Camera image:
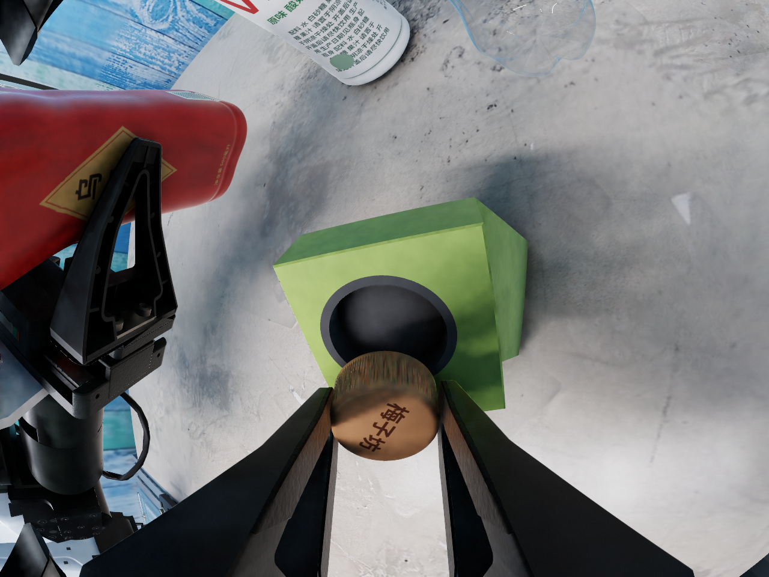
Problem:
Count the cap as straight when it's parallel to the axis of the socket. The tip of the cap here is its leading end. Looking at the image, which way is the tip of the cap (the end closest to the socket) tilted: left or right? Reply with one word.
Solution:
left
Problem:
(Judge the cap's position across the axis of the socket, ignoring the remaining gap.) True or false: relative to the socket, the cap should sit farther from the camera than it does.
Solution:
False
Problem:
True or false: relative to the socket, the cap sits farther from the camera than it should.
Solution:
True
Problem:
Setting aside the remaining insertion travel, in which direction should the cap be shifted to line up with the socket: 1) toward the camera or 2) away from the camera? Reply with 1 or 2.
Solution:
1
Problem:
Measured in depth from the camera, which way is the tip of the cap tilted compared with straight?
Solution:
Away from the camera
